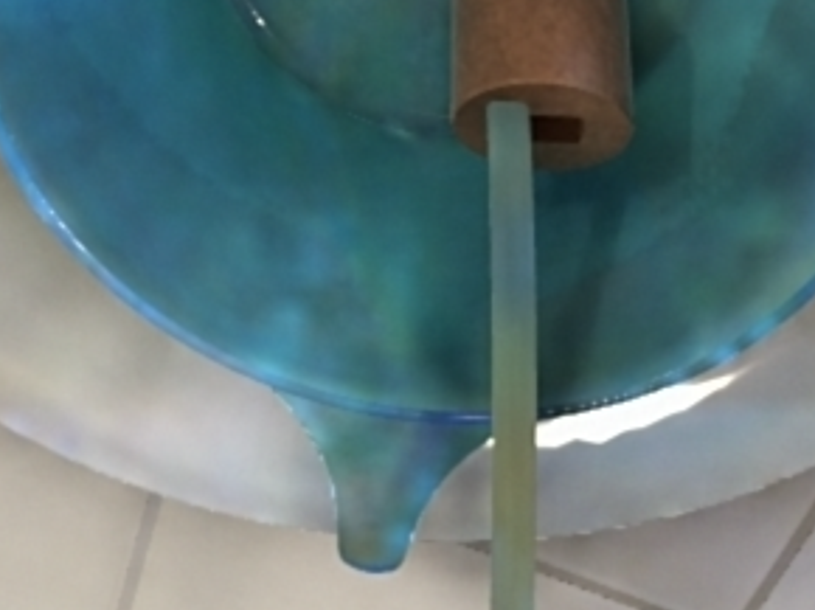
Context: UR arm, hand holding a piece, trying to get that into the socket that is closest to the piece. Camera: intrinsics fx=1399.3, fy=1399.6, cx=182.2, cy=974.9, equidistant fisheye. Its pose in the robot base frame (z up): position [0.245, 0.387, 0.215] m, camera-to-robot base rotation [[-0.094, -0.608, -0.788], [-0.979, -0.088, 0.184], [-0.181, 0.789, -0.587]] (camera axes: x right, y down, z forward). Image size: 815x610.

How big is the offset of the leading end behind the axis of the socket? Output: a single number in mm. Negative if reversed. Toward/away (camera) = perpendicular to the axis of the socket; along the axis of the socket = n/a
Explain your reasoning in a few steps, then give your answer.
Leading end at x=507, y=103, socket at x=542, y=129
Gap along the axis ≈ 0.7 mm
Pushed straight in, it lands at x=507, y=99
Its miss has a component of 28.7 px toward the viewer
Scale that way ≈ 4.32 px/mm
Offset = 28.7 / 4.32 = 6.6 mm
Answer: -6.6

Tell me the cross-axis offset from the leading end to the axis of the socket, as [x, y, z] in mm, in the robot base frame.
[-4.9, -4.1, -4.3]

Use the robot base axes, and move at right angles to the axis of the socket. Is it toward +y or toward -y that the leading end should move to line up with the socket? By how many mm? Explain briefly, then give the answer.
Move to the right ≈ 3.9 mm, along [0.03, -1.00, 0.02]
Move away from the viewer ≈ 6.6 mm, along [-0.75, -0.04, -0.66]
y: 3.9 × -1.0 + 6.6 × -0.04 = -4.2 mm
Answer: -y, 4.2 mm

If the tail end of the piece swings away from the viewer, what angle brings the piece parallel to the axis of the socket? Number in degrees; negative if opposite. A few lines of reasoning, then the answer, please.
Leading end at x=507, y=103
50 mm back along its center line: x=510, y=528
If it were straight, that would be at x=502, y=516
The difference has a component of 15.3 px away from the viewer
At about 2.41 px/mm, that's 15.3 / 2.41 = 6.3 mm
Its tail end leans asin(6.3 / 50) = 7° that way, so its leading end points toward the viewer
Answer: -7

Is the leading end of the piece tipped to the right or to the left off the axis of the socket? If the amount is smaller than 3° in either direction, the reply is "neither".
neither

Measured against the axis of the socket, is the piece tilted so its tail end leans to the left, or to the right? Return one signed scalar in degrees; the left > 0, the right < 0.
-1

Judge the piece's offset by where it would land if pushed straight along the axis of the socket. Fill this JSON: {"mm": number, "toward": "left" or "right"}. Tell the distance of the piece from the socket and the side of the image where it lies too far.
{"mm": 3.9, "toward": "left"}

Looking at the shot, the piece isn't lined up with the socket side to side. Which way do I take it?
Right

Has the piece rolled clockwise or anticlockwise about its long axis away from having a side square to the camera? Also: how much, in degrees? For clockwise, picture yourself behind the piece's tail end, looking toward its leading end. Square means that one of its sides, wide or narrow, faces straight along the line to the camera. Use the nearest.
Can't tell exactly from this view: probably between 13° clockwise and 18° anticlockwise. A closer look or another angle would help.

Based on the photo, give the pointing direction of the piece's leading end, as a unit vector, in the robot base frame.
[0.75, 0.03, -0.66]
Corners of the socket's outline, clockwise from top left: x=500, y=114, x=584, y=117, x=582, y=143, x=501, y=140
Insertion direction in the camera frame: [0.07, -0.99, -0.08]
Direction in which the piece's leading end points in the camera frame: [0.02, -0.98, -0.20]
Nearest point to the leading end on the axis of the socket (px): x=542, y=133
